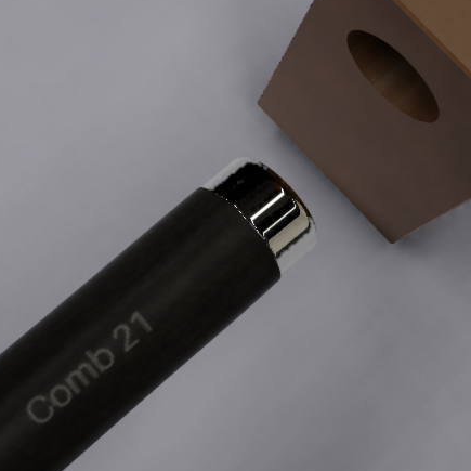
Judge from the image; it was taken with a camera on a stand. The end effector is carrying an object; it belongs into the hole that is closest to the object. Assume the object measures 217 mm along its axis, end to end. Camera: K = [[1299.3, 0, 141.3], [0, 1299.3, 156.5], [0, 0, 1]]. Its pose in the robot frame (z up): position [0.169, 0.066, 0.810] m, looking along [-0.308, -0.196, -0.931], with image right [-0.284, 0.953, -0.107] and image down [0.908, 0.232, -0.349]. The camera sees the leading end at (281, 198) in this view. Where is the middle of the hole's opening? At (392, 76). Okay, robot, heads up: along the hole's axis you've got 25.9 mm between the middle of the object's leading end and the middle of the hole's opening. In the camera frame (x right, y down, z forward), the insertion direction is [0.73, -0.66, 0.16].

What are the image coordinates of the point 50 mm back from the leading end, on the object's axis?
(35, 408)
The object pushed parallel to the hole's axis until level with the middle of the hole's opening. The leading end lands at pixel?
(397, 89)
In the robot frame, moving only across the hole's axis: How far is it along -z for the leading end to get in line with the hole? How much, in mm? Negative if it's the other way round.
-3.0
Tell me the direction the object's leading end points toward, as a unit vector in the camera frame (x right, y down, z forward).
[0.75, -0.61, 0.28]
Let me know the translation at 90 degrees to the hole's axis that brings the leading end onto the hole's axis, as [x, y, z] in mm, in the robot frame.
[-0.7, -1.2, 3.0]
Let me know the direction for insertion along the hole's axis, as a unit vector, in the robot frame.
[-0.86, 0.51, 0.00]
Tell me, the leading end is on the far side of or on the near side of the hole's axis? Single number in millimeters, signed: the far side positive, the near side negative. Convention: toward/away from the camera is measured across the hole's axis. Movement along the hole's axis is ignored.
2.6
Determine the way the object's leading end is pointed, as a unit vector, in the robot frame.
[-0.85, 0.52, -0.13]
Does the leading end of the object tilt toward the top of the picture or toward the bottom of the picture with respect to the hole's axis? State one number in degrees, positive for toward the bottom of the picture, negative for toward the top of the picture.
2
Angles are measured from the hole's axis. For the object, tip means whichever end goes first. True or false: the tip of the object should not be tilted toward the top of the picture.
False
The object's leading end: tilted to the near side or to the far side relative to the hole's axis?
Far side
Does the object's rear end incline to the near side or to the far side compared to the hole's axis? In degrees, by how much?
Near side, 7°
